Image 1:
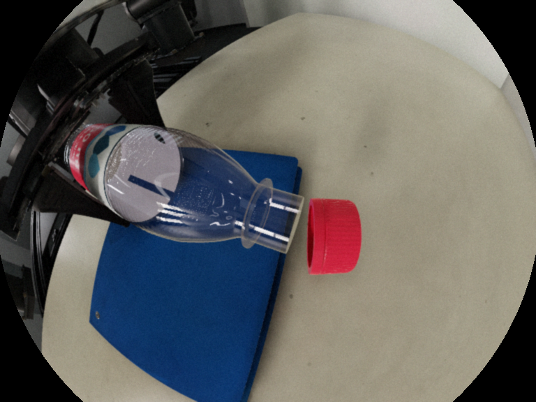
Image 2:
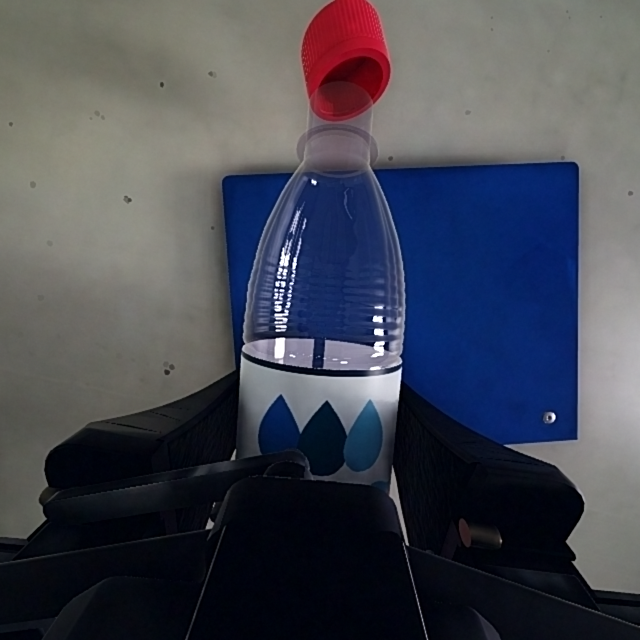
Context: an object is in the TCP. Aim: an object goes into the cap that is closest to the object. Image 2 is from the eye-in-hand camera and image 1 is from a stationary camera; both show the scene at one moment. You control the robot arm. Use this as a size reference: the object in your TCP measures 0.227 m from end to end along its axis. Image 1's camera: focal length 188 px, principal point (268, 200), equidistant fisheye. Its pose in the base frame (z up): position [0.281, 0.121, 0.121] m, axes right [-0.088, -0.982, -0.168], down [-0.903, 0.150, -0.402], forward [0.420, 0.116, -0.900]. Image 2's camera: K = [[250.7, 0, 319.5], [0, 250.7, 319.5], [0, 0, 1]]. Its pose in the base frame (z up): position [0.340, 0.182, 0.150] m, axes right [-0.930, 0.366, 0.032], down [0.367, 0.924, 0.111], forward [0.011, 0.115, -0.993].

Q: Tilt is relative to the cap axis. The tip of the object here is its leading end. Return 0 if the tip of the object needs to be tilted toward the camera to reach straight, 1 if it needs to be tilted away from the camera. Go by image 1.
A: 1
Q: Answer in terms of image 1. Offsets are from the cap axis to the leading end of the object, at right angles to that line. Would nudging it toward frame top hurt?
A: Yes
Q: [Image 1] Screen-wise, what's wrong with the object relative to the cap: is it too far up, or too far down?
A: It's too far up on the screen.
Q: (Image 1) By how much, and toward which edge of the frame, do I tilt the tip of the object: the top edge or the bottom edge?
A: 17° toward the top edge
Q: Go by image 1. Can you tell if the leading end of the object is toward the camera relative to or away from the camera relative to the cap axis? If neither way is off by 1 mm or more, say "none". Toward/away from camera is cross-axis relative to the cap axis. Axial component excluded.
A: Away
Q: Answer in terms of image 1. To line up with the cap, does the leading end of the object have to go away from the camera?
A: No
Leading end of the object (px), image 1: (295, 225)
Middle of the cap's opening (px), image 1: (310, 236)
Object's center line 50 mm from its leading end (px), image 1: (199, 193)
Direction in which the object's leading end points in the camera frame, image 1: [0.93, 0.28, -0.24]
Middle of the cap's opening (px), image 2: (349, 90)
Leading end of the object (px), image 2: (340, 110)
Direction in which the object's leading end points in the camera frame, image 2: [0.08, -1.00, -0.05]
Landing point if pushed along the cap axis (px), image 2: (337, 93)
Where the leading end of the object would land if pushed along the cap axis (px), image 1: (310, 225)
